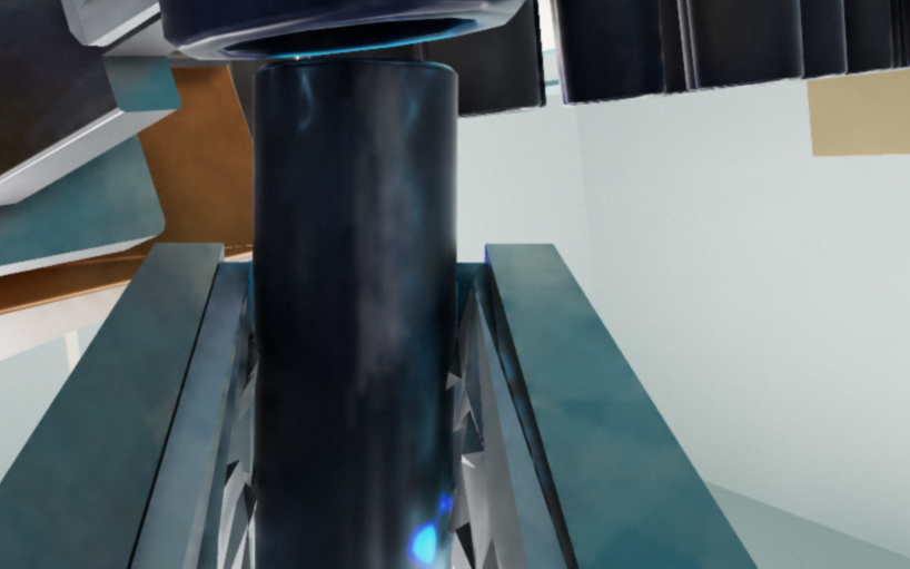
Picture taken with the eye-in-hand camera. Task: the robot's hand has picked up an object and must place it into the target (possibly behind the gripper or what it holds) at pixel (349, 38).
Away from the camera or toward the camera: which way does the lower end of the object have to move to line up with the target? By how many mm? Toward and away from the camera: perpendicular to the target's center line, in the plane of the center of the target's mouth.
toward, 8.6 mm

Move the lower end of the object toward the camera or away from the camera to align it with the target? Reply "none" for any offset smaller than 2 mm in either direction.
toward

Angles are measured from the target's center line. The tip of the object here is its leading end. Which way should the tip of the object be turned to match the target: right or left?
Left

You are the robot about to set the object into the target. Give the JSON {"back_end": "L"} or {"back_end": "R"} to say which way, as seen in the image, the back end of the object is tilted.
{"back_end": "L"}

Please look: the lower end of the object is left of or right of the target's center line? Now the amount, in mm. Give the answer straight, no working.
right, 0.2 mm

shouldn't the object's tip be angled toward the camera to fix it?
yes

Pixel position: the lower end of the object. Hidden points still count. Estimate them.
(355, 68)

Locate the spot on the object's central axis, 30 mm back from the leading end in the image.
(354, 552)

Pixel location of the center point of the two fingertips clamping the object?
(354, 359)

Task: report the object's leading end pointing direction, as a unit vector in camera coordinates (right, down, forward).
[0.00, -1.00, -0.03]

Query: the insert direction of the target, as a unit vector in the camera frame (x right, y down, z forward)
[-0.11, -0.99, -0.08]

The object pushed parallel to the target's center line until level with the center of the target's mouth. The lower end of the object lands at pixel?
(353, 50)

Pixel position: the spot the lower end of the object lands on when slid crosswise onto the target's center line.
(351, 58)

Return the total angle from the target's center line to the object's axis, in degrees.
7°

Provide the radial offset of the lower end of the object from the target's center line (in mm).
8.6 mm
